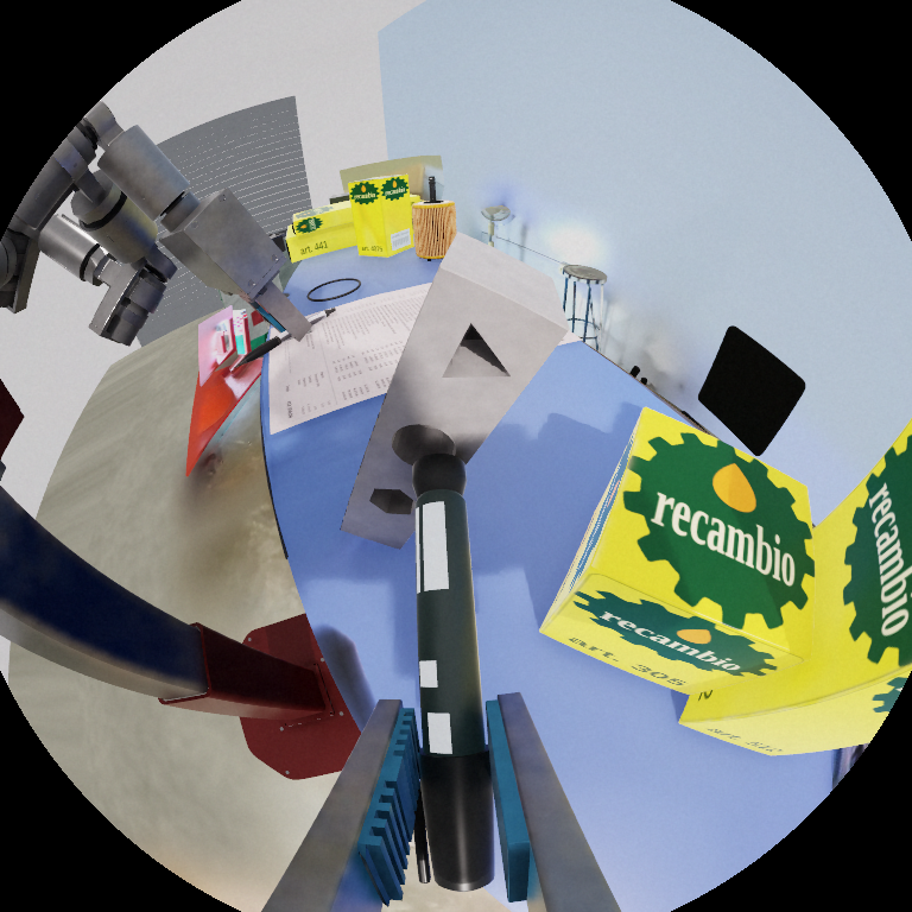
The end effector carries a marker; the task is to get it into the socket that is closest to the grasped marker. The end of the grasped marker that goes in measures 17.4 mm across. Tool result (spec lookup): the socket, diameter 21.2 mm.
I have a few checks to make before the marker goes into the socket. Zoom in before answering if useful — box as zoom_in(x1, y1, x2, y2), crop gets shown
zoom_in(300, 330, 640, 670)
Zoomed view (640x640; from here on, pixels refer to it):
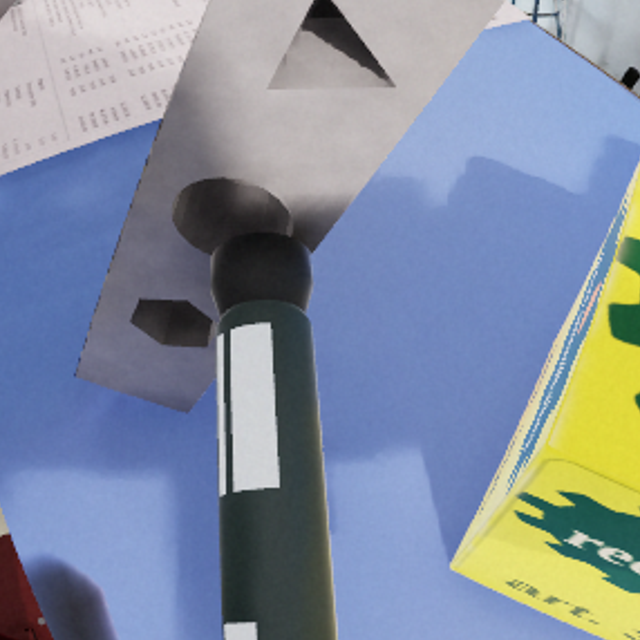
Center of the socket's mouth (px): (231, 222)
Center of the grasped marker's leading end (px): (260, 251)
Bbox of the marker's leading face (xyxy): [214, 224, 306, 275]
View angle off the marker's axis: 57 deg
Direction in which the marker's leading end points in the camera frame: [-0.06, -0.82, 0.56]
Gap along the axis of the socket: 0.0013 m
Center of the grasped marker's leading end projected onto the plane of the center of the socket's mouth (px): (261, 245)

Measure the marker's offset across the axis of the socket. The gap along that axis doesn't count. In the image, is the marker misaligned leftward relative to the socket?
No

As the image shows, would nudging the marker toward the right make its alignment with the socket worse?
Yes

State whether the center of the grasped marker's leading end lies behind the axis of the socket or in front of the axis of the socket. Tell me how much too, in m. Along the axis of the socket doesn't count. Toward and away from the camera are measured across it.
Behind, 0.0045 m

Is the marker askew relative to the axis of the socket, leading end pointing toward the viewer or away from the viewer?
Toward

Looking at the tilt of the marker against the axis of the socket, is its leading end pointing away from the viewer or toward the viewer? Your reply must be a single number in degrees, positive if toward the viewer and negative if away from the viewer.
4

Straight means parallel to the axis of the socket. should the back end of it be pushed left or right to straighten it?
left

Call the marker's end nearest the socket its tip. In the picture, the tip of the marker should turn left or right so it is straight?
right
